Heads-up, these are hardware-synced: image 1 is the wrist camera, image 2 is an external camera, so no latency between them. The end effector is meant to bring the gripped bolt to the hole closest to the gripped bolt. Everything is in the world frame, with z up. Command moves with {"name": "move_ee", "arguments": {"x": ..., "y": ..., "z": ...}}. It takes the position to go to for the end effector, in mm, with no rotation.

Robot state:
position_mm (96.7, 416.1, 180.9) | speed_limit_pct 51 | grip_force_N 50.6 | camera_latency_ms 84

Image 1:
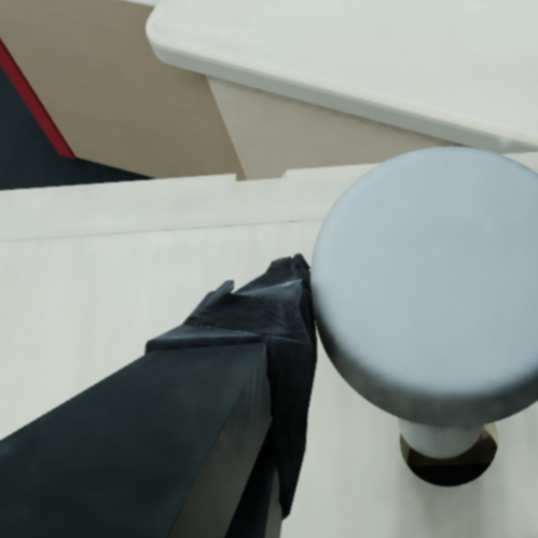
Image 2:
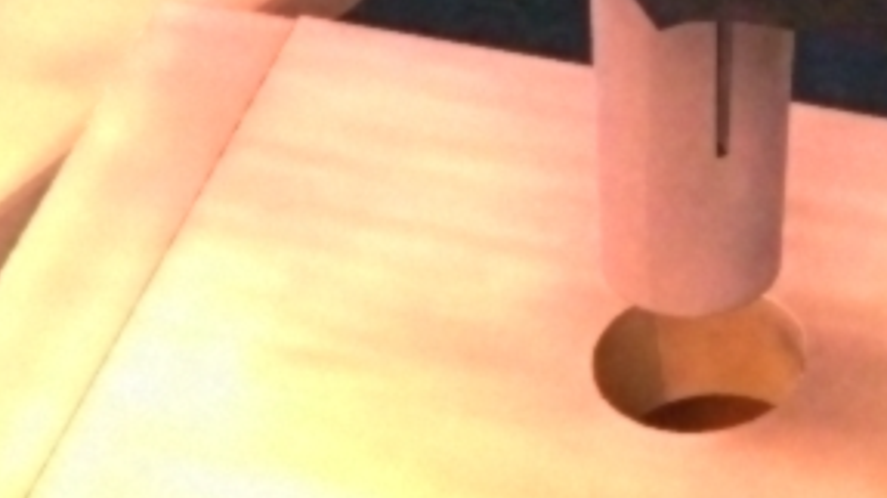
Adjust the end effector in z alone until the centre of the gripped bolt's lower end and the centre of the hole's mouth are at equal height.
{"name": "move_ee", "arguments": {"x": 96.7, "y": 416.1, "z": 170.6}}
